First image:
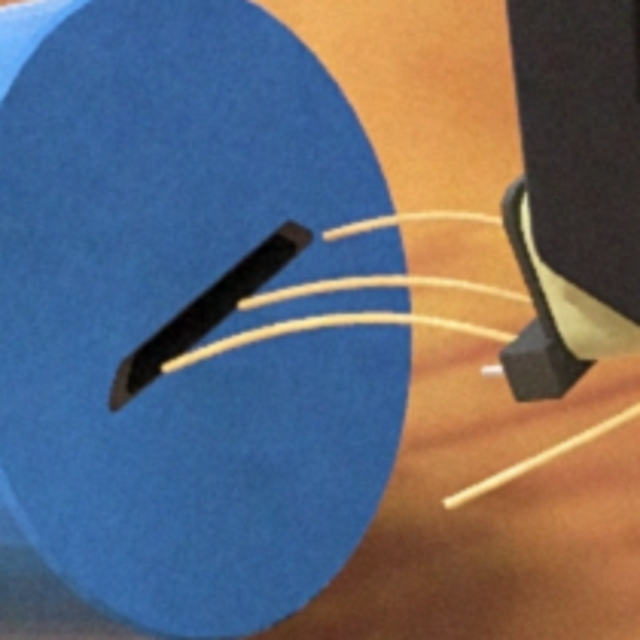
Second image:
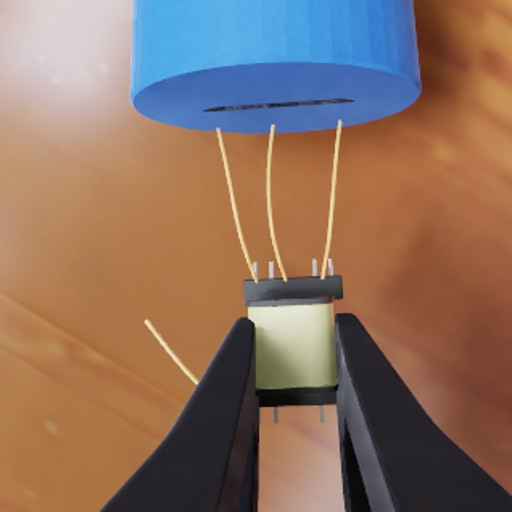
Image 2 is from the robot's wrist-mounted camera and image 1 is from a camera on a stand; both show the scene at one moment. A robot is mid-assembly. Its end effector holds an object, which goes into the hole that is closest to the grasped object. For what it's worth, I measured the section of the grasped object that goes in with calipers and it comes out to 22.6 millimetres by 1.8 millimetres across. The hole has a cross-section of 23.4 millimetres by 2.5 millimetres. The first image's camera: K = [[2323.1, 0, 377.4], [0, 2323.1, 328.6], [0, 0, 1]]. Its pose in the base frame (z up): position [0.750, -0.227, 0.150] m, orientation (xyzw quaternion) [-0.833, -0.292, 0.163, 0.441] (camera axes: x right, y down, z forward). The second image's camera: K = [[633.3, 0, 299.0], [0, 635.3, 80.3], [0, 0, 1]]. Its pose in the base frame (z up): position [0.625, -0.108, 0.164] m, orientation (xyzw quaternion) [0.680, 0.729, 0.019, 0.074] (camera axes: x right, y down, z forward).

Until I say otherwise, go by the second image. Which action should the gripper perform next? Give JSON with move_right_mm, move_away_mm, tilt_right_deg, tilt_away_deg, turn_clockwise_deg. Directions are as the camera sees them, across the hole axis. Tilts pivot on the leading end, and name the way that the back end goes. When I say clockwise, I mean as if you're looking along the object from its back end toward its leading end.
{"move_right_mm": -0.2, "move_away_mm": 0.3, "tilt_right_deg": 0, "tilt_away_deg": 1, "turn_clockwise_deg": -2}
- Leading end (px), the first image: x=248, y=298
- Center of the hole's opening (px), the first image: x=212, y=306
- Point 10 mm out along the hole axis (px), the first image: x=312, y=296
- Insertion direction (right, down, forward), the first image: [-0.78, 0.07, 0.62]
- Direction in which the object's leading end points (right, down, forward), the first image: [-0.78, 0.10, 0.62]
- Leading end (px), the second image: x=278, y=124
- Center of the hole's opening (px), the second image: x=277, y=105
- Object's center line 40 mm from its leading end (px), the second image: x=287, y=368
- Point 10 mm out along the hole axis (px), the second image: x=278, y=160
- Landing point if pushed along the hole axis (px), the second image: x=278, y=104
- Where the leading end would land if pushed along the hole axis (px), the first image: x=212, y=302
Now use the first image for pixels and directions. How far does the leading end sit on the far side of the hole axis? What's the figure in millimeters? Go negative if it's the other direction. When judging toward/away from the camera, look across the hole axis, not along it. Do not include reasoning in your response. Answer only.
0.1
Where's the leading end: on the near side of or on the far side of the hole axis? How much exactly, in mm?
Far side, 0.1 mm
